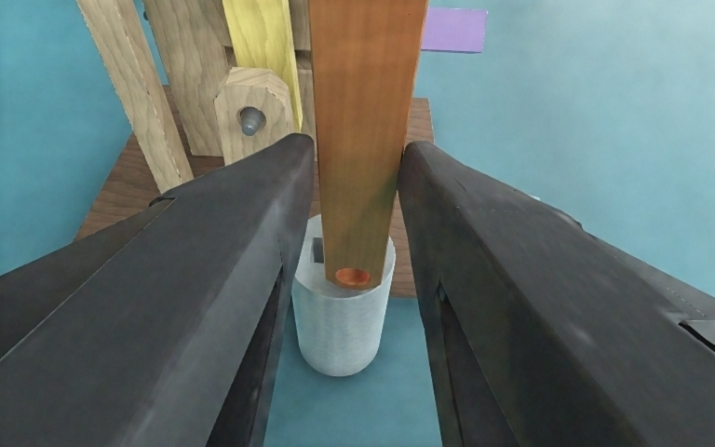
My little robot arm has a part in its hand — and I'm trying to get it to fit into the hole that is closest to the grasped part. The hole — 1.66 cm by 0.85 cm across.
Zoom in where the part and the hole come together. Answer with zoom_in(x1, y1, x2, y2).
zoom_in(180, 90, 470, 380)
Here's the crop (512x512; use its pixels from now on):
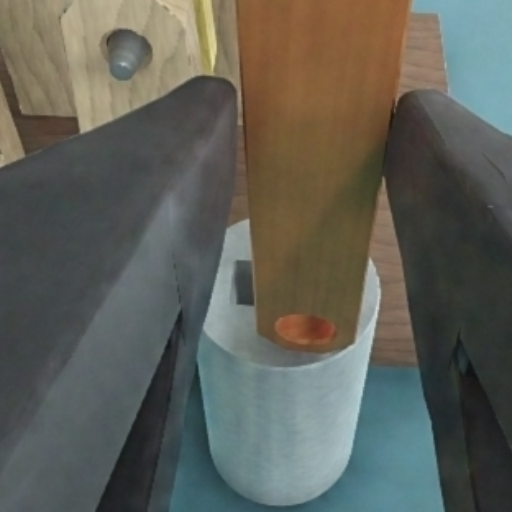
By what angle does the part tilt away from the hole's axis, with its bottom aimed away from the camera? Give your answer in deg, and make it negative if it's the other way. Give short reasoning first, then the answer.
If it were straight, the part would be seen about 32° from end-on
It's seen about 27° from end-on
Its top leans 32 - 27 = 5° closer to the camera, so its bottom points farther from the camera
=> +5
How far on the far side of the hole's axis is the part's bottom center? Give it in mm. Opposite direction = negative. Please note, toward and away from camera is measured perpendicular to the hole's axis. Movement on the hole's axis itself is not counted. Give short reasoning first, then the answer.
Bottom at x=307, y=334, hole at x=284, y=284
Gap along the axis ≈ 0.5 mm
Pushed straight in, it lands at x=307, y=336
Its miss has a component of 50.8 px closer to the camera
Scale that way ≈ 5.53 px/mm
Offset = 50.8 / 5.53 = 9.2 mm
=> -9.2
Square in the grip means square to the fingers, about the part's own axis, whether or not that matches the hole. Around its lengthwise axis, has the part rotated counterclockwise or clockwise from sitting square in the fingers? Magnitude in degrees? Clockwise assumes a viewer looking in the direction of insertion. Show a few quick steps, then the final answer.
Across its bottom, its midline runs from x=277, y=331 to x=337, y=337
Square in the fingers, that would run from x=277, y=333 to x=337, y=335
So it's rolled about 4° clockwise
=> Clockwise, 4 degrees
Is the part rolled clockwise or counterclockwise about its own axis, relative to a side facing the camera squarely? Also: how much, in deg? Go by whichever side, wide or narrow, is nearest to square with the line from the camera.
Clockwise, 4 degrees
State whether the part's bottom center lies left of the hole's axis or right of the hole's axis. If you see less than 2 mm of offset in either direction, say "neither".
Right
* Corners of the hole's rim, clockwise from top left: x=234, y=259, x=338, y=265, x=337, y=309, x=228, y=304
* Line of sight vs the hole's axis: 36 degrees
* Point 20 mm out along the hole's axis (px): x=286, y=197
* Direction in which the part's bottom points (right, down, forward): [-0.03, 0.57, 0.82]
